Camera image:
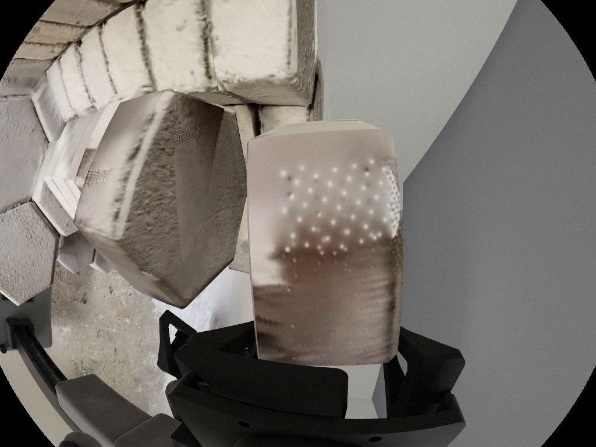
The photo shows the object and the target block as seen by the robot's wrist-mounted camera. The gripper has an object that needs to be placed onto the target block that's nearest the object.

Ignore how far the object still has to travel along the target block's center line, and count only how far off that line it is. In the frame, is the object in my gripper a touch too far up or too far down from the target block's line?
down
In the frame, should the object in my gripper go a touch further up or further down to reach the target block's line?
up
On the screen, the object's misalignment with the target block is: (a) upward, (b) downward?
(b) downward
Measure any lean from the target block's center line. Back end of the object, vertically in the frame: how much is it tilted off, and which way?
10°, up
